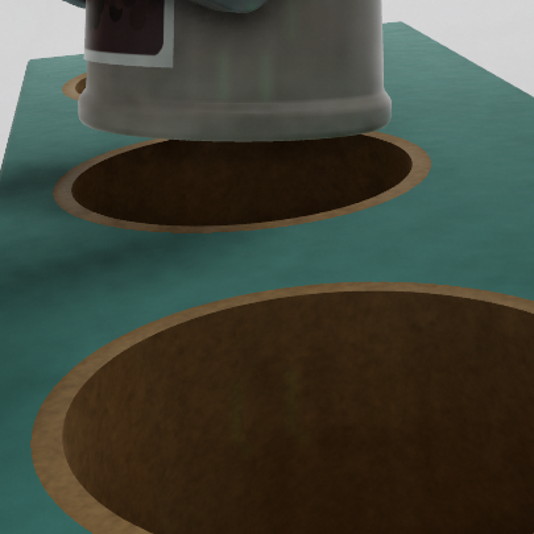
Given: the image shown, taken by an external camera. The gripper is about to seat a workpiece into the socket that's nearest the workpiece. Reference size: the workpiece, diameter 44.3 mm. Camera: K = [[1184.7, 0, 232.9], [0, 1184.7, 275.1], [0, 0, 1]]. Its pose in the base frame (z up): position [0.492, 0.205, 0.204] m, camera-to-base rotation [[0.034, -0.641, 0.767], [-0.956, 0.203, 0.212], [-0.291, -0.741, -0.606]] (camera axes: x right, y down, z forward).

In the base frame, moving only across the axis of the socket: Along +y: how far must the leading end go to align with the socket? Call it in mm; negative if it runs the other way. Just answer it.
0
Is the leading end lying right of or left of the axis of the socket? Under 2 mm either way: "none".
none
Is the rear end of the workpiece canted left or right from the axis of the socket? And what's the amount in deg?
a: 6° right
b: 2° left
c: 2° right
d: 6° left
a
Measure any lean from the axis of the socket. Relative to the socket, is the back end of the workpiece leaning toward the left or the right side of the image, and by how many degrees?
Toward the right side, 6 degrees
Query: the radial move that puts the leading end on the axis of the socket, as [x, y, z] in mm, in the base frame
[-0.4, -0.4, 0.1]
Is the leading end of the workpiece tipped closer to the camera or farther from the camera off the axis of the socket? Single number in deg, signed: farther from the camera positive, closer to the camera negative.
-7
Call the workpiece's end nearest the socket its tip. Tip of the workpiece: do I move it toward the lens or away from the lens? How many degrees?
Away from the lens, 7°
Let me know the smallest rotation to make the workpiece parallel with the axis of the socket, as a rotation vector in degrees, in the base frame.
[-5, -7, 0]
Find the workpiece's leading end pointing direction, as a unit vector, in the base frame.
[-0.44, 0.26, -0.86]
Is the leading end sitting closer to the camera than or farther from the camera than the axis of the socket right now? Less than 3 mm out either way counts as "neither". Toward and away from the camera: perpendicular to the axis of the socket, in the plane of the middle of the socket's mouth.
neither
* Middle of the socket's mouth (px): (240, 171)
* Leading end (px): (234, 123)
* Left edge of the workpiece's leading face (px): (79, 121)
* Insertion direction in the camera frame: [0.08, 0.93, 0.35]
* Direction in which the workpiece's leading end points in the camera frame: [-0.02, 0.97, 0.24]
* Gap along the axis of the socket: 7 mm
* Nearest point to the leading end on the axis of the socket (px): (237, 124)
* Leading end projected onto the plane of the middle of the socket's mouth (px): (238, 170)
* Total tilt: 9°
